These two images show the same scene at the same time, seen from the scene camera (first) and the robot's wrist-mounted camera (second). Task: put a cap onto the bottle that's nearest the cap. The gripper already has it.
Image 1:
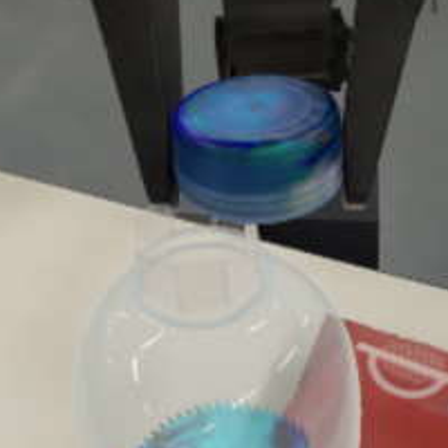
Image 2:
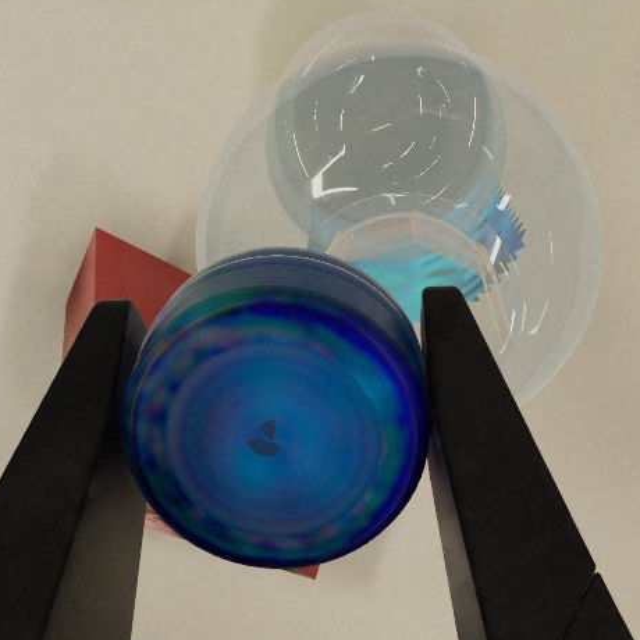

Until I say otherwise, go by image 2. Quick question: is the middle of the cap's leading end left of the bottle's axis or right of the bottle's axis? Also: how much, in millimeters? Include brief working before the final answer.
Leading end at (284, 379), bottle at (406, 337)
Gap along the axis ≈ 12.3 mm
Pushed straight on, it lands at (291, 341)
Its miss has a component of 114.9 px left
Scale that way ≈ 7.9 px/mm
Offset = 114.9 / 7.9 = 14.5 mm
Final answer: left, 14.5 mm
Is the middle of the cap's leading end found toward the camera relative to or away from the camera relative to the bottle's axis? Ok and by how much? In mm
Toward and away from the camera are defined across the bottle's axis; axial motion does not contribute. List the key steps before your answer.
Image 2: leading end at (284, 379), bottle at (406, 337)
Image 1: leading end at (258, 176), bottle at (192, 225)
Let g be the gap along the axis, d the offset away from image 2's camera, and s the offset to the right in image 2
s ≈ -14.5 mm
In image 2 it looks 3.3 mm out along the axis: 0.36 g + 0.92 d + 0.15 s = 3.3
In image 1 it looks 7.9 mm out along the axis: 0.8 g + 0.57 d + 0.18 s = 7.9
Solving: g = 12.3 mm, d = 1.1 mm
Final answer: away, 1.1 mm
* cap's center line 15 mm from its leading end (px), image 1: (253, 108)
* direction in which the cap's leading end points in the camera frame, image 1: [0.12, 0.89, 0.45]
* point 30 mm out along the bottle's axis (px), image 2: (418, 447)
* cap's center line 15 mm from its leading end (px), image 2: (273, 439)
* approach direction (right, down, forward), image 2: [0.07, -0.32, 0.95]
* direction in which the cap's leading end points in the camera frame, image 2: [0.06, -0.33, 0.94]
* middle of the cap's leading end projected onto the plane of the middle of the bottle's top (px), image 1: (262, 226)
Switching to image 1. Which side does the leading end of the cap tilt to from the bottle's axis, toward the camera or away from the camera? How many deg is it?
0°
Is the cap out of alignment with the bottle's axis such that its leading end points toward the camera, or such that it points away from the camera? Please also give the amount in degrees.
0°
